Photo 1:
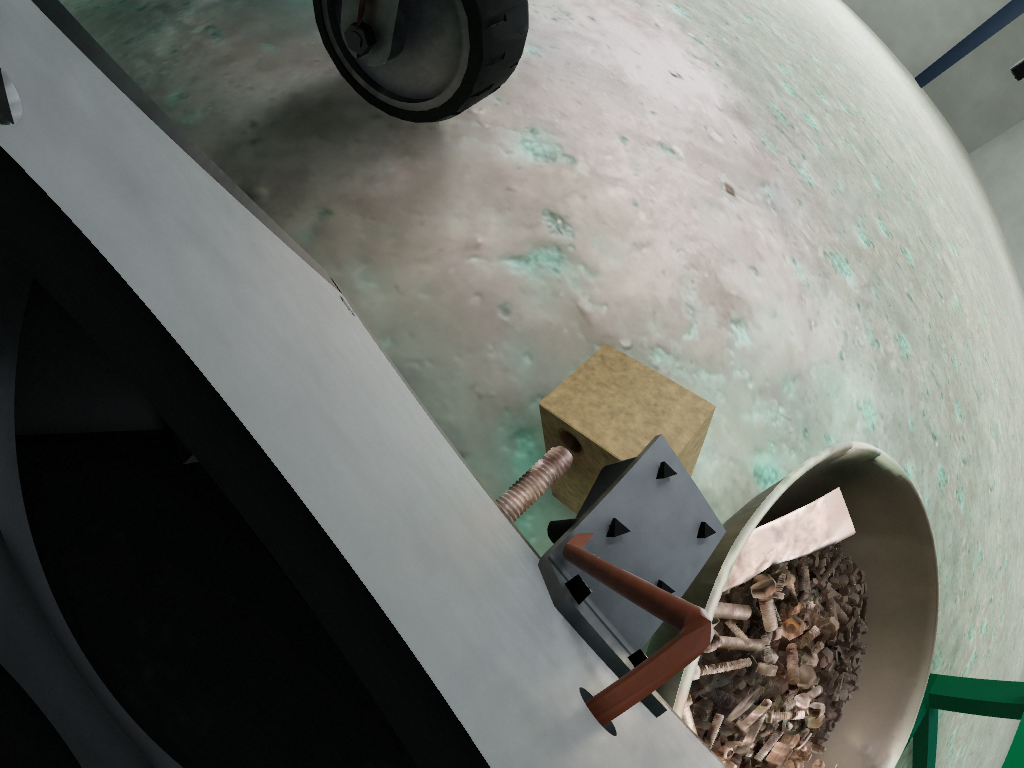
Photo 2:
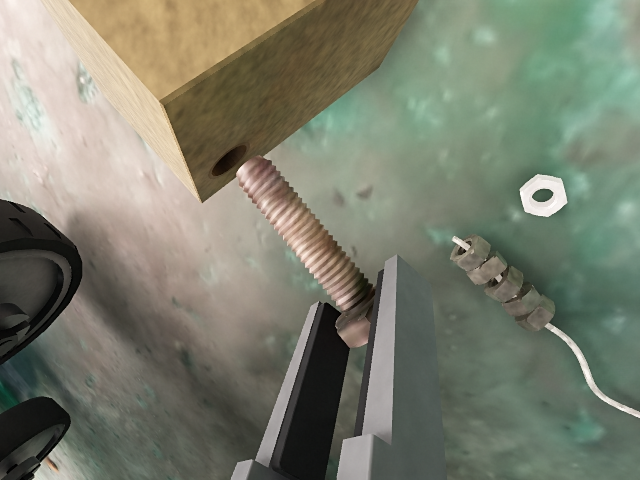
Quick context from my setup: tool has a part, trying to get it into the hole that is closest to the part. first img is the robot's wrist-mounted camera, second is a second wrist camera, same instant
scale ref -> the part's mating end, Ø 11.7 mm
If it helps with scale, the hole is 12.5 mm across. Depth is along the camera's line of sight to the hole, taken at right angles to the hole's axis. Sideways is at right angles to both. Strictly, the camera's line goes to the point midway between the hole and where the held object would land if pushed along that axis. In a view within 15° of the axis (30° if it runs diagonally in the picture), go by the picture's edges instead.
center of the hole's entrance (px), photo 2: (229, 160)
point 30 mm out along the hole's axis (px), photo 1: (521, 489)
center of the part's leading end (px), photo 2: (249, 166)
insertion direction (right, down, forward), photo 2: [-0.67, -0.75, -0.02]
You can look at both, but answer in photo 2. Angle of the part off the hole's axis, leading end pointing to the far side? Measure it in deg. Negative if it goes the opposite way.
2
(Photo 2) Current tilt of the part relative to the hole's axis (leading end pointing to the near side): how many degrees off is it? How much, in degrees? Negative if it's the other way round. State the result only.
-2
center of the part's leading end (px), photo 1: (565, 453)
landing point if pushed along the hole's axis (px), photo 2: (237, 153)
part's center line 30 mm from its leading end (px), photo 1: (516, 500)
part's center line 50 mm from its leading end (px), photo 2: (361, 303)
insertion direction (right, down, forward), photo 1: [0.71, -0.59, 0.38]
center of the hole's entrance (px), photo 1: (570, 441)
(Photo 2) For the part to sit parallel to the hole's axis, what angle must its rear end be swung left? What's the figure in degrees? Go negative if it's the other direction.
-2
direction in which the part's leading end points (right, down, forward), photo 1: [0.70, -0.57, 0.43]
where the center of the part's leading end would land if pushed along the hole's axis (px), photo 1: (572, 446)
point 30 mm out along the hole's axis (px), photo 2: (300, 240)
